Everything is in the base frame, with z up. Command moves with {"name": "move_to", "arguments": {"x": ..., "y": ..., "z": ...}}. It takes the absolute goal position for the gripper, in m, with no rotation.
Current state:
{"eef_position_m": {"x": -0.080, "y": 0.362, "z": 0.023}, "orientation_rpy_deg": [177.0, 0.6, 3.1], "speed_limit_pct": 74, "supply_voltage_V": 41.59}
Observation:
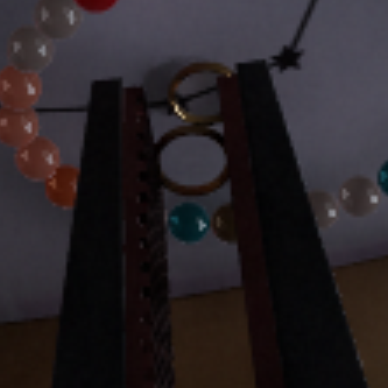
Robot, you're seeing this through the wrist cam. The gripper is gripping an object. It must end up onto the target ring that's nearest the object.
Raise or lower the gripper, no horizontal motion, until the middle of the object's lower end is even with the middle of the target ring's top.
{"name": "move_to", "arguments": {"x": -0.080, "y": 0.362, "z": 0.007}}

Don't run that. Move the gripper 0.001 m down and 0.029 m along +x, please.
{"name": "move_to", "arguments": {"x": -0.051, "y": 0.362, "z": 0.022}}
